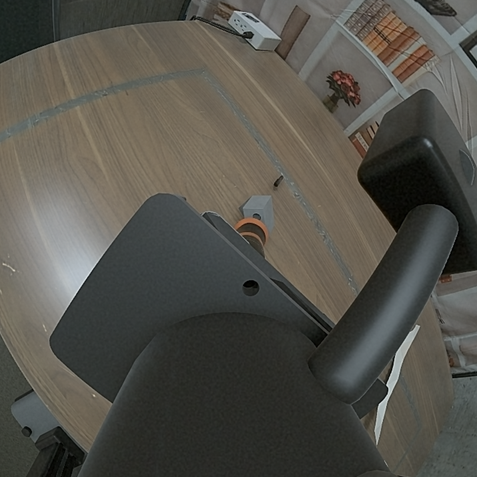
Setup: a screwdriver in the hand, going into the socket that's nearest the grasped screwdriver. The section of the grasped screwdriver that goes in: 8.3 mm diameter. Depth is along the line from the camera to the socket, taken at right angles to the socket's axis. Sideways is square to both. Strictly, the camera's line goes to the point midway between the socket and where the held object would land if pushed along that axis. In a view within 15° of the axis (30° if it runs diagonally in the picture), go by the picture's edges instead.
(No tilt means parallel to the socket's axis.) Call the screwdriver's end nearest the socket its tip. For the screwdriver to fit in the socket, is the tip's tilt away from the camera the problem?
Yes
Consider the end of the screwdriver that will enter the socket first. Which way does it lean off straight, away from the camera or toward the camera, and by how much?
Away from the camera, 16°
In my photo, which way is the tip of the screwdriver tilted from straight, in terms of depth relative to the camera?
Away from the camera
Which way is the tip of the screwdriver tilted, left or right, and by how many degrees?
Left, 4 degrees
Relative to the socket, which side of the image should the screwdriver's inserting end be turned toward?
Right
